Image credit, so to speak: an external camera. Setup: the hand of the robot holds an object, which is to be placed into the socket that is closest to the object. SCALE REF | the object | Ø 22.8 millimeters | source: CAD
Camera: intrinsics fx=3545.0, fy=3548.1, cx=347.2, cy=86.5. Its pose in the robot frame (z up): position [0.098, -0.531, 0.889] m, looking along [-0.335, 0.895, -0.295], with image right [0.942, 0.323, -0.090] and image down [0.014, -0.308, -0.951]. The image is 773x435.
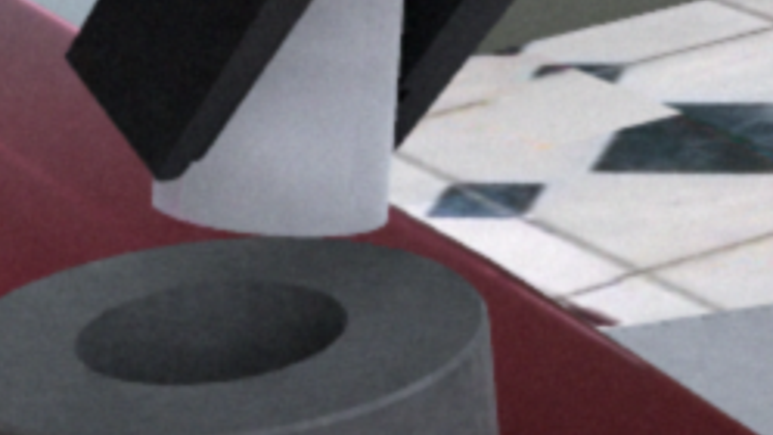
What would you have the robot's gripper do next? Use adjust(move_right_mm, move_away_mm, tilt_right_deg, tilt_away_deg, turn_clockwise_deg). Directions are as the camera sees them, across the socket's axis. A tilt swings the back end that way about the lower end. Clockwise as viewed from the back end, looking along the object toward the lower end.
adjust(-6.7, -6.6, -11, -7, 0)

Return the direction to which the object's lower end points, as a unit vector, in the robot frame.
[-0.12, -0.18, -0.98]

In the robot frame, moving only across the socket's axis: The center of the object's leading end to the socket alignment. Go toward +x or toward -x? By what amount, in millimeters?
-x, 3.6 mm
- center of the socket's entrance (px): (211, 331)
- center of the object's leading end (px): (269, 209)
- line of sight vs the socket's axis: 69°
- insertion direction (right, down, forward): [0.09, 0.95, 0.30]
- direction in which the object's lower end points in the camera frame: [-0.09, 0.98, 0.17]
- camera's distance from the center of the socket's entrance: 33.1 cm
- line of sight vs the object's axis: 78°
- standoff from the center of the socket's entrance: 9.0 mm
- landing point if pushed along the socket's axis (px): (278, 298)
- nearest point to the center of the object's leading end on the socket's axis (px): (201, 240)
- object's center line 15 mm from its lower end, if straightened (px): (254, 57)
